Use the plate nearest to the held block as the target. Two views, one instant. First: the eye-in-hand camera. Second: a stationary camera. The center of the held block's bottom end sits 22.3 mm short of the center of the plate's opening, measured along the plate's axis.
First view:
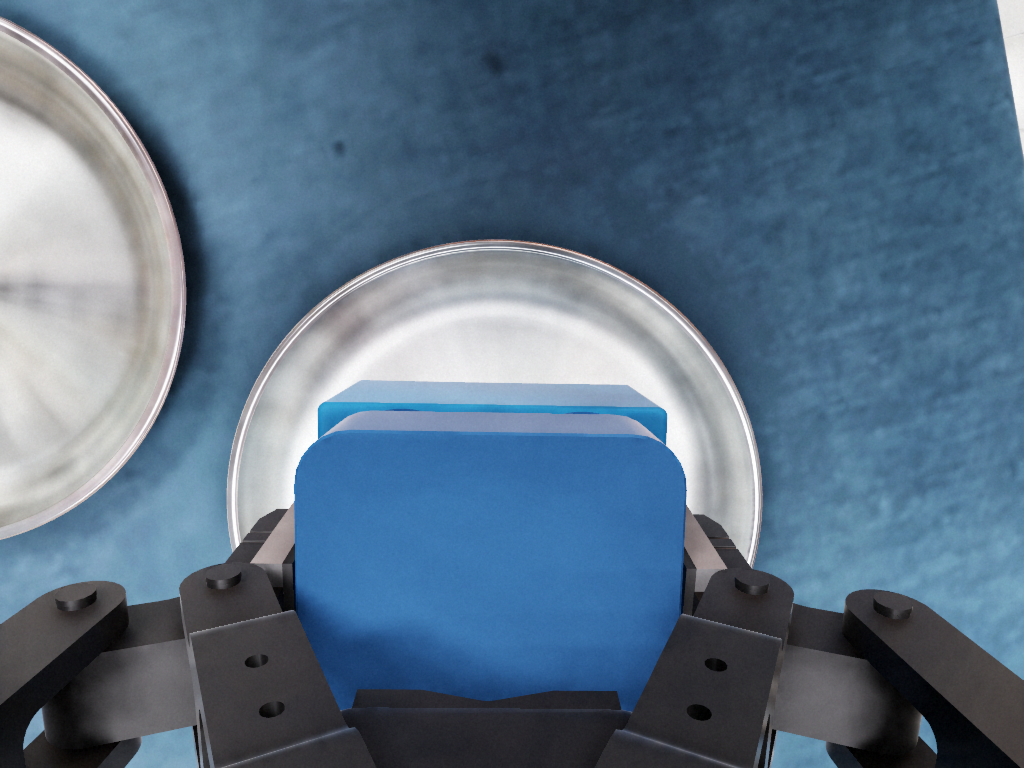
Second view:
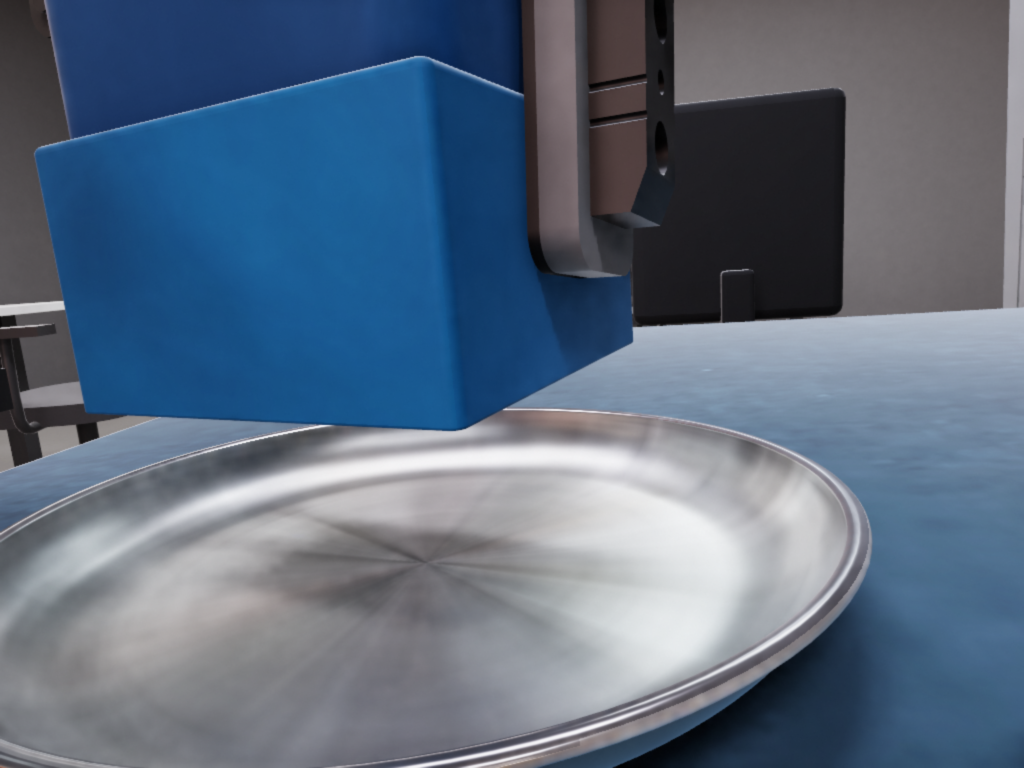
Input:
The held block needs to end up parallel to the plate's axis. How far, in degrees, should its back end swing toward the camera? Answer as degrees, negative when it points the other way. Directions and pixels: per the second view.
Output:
0
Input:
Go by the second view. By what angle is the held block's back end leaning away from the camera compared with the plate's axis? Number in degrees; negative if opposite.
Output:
0
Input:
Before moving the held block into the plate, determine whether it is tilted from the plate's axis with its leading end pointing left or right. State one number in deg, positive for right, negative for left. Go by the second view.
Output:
+1
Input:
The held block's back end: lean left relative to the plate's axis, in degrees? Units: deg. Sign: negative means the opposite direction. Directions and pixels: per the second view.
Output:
+1
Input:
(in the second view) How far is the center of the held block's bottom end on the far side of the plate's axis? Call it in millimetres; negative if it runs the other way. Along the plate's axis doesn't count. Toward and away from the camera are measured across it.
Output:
-5
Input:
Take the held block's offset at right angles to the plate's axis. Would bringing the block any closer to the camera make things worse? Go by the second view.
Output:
Yes
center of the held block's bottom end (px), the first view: (492, 516)
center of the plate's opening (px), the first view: (496, 512)
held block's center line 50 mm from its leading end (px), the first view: (489, 607)
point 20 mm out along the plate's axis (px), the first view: (496, 537)
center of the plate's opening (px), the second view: (419, 493)
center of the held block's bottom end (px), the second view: (391, 373)
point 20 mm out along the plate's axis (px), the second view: (408, 380)
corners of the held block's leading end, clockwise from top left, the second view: (80, 414), (359, 346), (635, 342), (461, 432)
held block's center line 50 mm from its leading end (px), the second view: (353, 39)
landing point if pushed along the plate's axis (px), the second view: (404, 505)
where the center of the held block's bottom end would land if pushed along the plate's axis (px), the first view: (493, 490)
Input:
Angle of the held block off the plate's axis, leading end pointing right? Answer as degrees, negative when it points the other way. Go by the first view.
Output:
0
